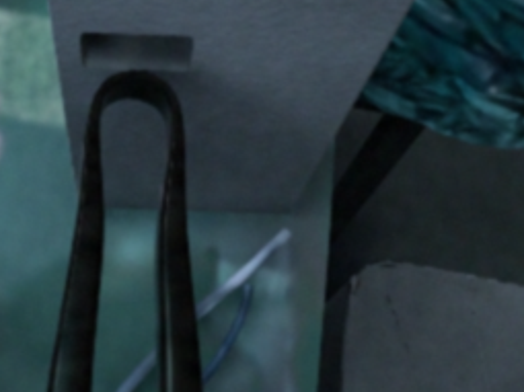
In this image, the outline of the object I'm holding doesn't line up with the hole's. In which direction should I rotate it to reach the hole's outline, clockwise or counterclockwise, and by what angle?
Counterclockwise, 6°.
